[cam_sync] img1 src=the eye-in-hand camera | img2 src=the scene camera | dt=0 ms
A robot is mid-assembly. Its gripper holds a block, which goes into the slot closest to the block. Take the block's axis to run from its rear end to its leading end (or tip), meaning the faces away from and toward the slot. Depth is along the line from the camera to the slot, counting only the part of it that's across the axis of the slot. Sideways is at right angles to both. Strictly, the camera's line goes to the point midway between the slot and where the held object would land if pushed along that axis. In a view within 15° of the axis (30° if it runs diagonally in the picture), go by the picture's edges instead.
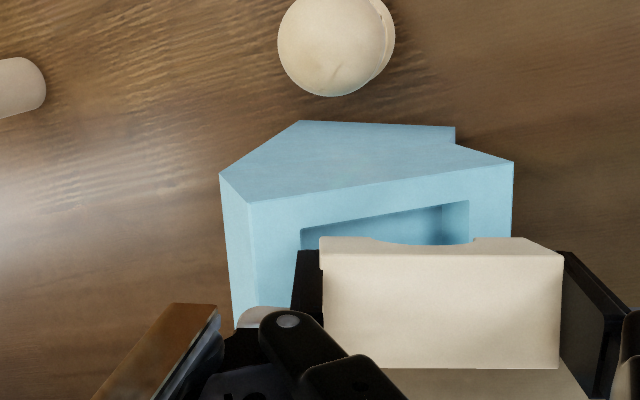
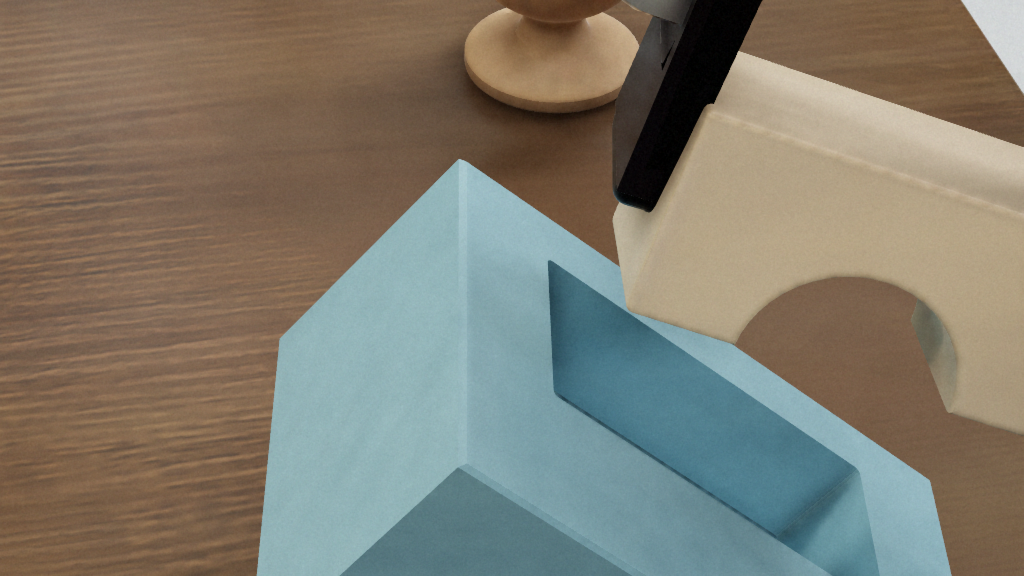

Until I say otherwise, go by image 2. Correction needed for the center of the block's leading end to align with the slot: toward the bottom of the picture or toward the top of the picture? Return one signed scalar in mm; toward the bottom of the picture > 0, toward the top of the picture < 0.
0.9
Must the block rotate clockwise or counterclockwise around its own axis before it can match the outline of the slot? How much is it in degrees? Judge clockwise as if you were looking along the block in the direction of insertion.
5 deg counterclockwise
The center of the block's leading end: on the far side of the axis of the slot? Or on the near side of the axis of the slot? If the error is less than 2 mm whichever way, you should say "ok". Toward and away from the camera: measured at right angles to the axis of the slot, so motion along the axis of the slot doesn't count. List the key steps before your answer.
Image 2: leading end at (826, 331), slot at (717, 434)
Image 1: leading end at (421, 284), slot at (389, 256)
Let g be the gap along the axis, d the offset away from image 2's camera, and s the offset downward in image 2
s ≈ -0.9 mm
In image 2 it looks 20.3 mm out along the axis: 0.9 g + 0.43 d = 20.3
In image 1 it looks 1.4 mm across the axis (down is positive): -0.99 d - 0.17 s = 1.4
Solving: g = 23.2 mm, d = -1.3 mm
So: ok
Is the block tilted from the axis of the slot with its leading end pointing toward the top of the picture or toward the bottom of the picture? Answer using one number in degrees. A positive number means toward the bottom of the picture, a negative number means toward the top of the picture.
23
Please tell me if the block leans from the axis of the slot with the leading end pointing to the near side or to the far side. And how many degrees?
1 deg to the far side
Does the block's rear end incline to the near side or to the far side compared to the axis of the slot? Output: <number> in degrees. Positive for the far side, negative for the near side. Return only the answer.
-1
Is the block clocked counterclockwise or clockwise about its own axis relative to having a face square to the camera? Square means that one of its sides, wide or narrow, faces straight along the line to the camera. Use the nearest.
counterclockwise
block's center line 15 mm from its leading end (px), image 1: (430, 297)
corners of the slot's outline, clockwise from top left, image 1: (299, 228), (469, 199), (467, 279), (305, 316)
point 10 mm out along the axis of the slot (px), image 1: (404, 266)
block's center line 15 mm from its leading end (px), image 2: (870, 236)
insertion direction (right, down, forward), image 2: [-0.65, 0.62, 0.45]
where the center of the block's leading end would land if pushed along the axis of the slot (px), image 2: (710, 432)
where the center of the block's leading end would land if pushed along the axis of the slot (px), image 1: (386, 258)
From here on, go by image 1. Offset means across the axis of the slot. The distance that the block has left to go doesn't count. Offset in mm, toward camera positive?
0.6 mm
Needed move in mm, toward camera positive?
-0.6 mm
